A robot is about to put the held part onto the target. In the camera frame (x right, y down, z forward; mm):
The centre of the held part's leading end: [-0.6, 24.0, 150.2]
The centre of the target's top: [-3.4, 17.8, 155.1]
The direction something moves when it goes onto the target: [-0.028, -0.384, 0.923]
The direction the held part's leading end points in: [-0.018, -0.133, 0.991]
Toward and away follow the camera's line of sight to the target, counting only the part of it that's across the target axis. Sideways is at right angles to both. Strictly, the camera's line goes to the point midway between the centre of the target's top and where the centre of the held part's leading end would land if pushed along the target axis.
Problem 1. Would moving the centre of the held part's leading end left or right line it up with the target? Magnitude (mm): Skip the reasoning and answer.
3 mm left
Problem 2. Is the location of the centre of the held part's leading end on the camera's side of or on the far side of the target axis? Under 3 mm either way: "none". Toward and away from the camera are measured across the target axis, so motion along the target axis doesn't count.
Far side
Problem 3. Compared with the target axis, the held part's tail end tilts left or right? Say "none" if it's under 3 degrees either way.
none
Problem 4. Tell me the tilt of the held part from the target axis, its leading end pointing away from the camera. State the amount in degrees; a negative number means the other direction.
14.9
